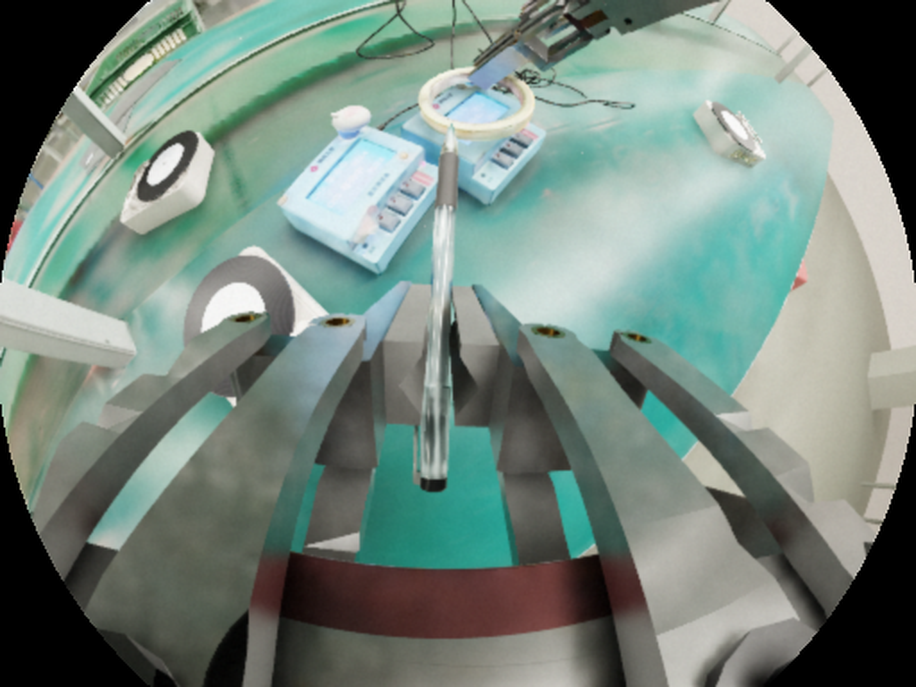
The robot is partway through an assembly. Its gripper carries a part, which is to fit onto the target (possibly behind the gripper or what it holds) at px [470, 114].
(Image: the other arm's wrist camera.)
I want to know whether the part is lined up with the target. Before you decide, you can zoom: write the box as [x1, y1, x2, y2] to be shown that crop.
[320, 10, 580, 270]
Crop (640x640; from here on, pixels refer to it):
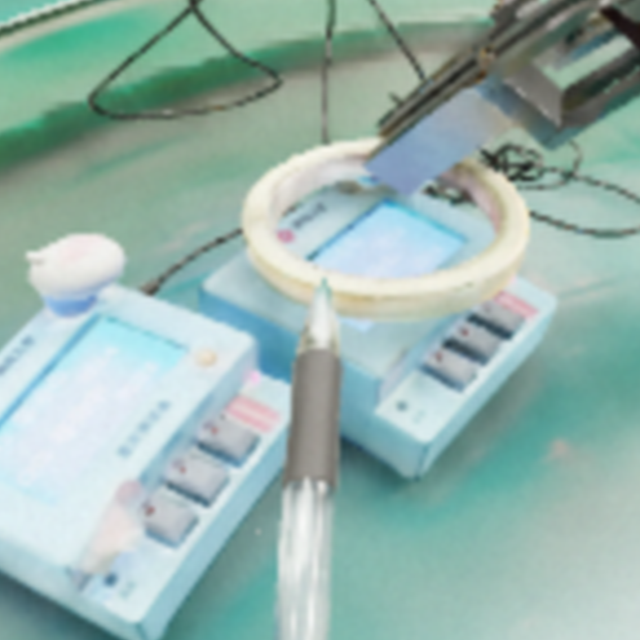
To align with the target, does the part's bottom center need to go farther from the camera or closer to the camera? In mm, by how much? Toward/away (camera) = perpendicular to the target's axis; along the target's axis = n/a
Unclear from this view: probably between 4 mm closer and 8 mm farther. A closer look or another angle would help.
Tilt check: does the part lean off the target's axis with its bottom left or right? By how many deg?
right, 7°
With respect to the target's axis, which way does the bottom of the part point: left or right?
right
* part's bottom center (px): (385, 232)
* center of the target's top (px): (369, 255)
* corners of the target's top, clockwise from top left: (195, 286), (361, 164), (525, 242), (380, 379)
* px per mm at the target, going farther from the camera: 1.7
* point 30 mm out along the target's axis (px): (379, 193)
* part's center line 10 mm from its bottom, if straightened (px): (388, 211)
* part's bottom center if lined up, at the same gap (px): (374, 226)
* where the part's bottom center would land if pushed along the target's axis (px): (380, 261)
